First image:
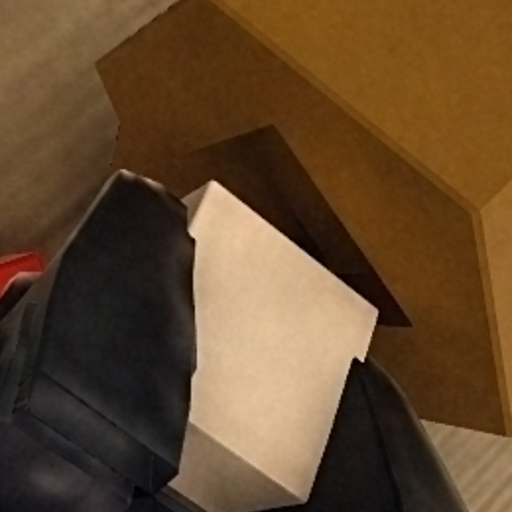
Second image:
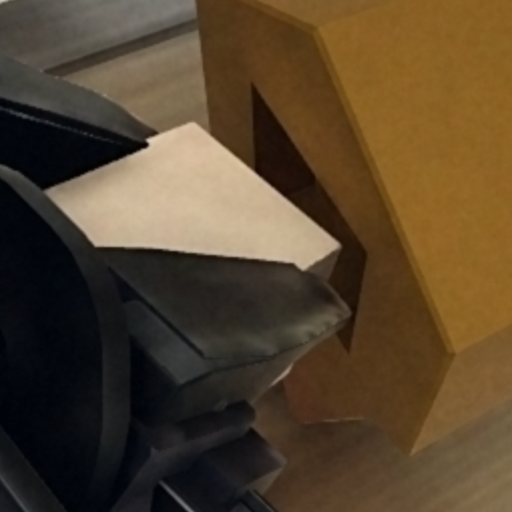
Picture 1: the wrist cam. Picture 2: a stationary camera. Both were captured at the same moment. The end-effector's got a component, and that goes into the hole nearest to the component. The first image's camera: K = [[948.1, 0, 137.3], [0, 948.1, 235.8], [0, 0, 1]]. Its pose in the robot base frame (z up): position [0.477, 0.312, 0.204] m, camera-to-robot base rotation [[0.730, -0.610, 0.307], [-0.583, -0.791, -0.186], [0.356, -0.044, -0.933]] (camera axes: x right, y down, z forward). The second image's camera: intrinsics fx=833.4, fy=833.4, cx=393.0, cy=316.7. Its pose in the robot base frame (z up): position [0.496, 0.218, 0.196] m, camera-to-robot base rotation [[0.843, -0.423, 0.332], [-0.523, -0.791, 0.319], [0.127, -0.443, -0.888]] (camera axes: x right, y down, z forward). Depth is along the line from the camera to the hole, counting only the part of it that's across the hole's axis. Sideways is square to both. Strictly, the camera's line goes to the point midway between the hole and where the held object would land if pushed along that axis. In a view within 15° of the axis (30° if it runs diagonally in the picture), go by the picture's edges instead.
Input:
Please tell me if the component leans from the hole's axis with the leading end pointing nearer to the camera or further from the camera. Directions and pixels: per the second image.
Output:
Further
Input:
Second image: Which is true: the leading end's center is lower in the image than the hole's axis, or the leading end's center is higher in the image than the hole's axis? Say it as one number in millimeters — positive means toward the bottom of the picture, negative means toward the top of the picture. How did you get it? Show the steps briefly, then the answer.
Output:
Leading end at (244, 253), hole at (303, 227)
Gap along the axis ≈ 9.8 mm
Pushed straight in, it lands at (303, 227)
Its miss has a component of 0.2 px toward the top of the picture
Scale that way ≈ 6.7 px/mm
Offset = 0.2 / 6.7 = 0.0 mm
=> 0.0
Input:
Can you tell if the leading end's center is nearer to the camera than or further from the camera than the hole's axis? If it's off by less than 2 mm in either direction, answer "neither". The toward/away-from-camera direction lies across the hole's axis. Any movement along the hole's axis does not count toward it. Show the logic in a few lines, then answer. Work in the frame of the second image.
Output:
The second image: leading end at (244, 253), hole at (303, 227)
The first image: leading end at (232, 278), hole at (282, 235)
Let g be the gap along the axis, d the offset away from the second image's camera, and s the offset downward in the second image
s ≈ 0.0 mm
In the second image it looks 9.4 mm out along the axis: 0.96 g + 0.28 d = 9.4
In the first image it looks -0.1 mm across the axis (down is positive): -0.71 d + 0.7 s = -0.1
Solving: g = 9.8 mm, d = 0.1 mm
=> neither
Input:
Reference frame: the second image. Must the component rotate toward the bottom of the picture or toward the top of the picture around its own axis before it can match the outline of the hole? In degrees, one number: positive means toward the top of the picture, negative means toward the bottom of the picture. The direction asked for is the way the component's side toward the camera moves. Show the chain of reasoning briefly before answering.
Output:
Across its leading end, its midline runs from (177, 195) to (314, 314)
Matched to the hole, that would run from (178, 191) to (313, 317)
So it's rolled about 3° toward the top of the picture
=> -3
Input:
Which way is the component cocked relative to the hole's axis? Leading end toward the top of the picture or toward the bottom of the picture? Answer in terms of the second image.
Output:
Up
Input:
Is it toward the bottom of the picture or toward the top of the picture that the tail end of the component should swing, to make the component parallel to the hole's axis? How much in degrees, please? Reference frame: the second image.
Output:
4° up
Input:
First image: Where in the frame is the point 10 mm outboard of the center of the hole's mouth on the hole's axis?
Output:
(231, 279)
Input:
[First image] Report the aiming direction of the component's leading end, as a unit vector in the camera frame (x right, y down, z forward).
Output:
[0.38, -0.75, 0.54]
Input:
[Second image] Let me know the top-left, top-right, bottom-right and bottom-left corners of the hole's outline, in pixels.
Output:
(251, 80), (367, 253), (349, 355), (256, 208)
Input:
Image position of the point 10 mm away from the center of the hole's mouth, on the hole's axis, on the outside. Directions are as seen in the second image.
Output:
(243, 253)
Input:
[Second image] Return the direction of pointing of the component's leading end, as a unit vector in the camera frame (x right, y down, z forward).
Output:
[0.58, -0.45, 0.69]
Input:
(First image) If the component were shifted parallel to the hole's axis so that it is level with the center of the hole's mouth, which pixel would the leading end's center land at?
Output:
(281, 234)
